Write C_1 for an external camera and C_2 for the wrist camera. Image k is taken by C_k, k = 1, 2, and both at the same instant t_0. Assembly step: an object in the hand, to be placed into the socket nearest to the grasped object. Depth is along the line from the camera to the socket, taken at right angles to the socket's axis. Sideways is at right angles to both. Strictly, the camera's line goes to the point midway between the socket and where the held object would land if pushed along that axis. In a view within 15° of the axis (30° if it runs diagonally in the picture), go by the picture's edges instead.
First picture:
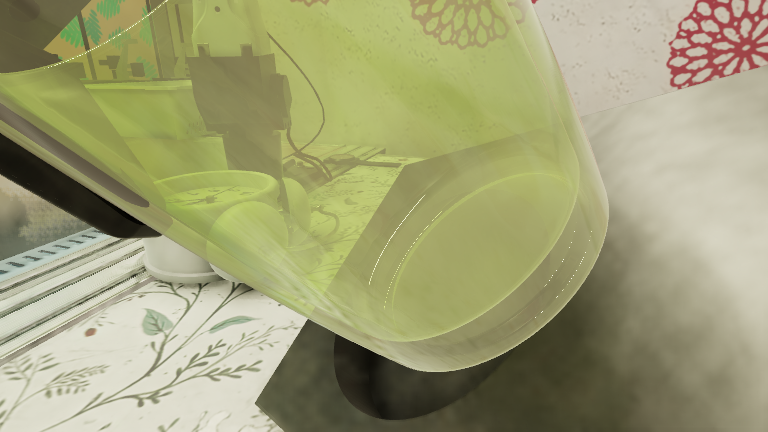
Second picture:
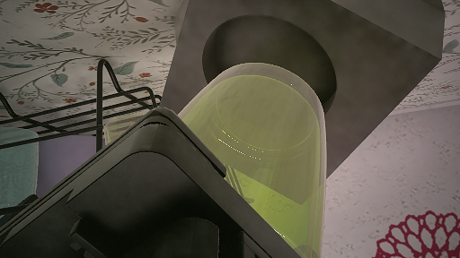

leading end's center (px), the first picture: [477, 255]
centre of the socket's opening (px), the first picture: [425, 286]
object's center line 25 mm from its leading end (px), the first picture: [410, 183]
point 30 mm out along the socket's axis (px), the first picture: [348, 216]
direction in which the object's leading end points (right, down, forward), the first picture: [0.67, 0.66, 0.35]
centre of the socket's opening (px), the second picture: [265, 78]
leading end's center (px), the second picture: [264, 111]
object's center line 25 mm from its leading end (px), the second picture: [251, 144]
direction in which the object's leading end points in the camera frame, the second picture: [0.31, -0.64, 0.70]
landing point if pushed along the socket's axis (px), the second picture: [266, 107]
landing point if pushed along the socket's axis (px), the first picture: [486, 264]

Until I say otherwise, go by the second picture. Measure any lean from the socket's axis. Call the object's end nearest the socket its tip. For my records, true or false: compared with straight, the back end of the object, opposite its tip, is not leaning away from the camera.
True

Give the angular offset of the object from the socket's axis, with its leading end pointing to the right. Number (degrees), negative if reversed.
-3

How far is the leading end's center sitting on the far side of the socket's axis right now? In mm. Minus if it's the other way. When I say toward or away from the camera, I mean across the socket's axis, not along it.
17.2

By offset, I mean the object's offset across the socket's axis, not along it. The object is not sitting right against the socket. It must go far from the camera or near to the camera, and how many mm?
Near to the camera, by 17.2 mm.
